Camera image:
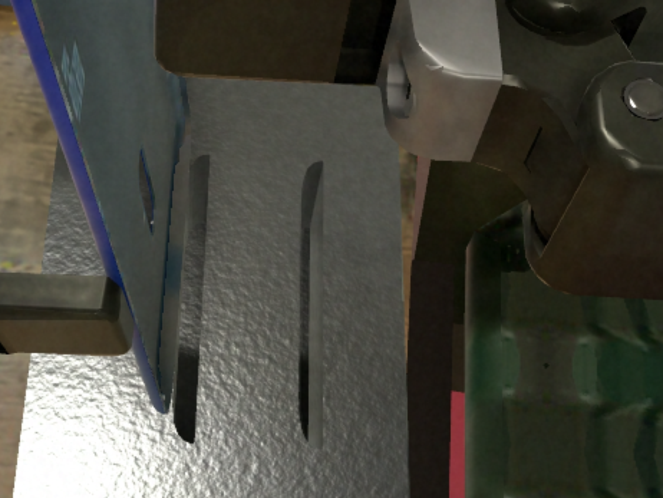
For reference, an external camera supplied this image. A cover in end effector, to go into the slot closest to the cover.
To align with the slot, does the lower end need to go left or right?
Right

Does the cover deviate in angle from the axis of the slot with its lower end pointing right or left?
Right

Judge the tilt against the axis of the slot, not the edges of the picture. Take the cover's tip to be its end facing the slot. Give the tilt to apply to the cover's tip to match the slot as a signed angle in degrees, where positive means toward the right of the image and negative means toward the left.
-5.5°

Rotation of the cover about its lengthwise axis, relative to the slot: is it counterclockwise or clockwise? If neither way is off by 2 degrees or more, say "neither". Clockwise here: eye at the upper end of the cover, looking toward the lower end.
neither

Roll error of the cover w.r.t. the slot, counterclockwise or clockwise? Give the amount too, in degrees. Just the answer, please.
Clockwise, 0.8 degrees

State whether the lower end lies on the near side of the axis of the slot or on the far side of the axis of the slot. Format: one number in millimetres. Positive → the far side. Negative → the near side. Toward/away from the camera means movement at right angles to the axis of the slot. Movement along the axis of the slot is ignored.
-0.3

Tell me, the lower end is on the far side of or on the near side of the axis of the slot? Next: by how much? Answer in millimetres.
Near side, 0.3 mm

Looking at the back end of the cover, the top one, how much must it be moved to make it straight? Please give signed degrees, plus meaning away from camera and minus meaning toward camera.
+2.0°

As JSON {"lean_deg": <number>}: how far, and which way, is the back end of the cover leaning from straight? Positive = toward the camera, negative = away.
{"lean_deg": 2.0}
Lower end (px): (173, 265)
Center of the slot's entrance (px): (191, 289)
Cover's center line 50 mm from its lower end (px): (148, 157)
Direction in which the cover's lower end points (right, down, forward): [0.00, 0.42, 0.91]
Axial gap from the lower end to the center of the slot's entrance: 13.1 mm
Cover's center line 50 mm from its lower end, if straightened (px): (172, 150)
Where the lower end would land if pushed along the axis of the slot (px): (173, 290)
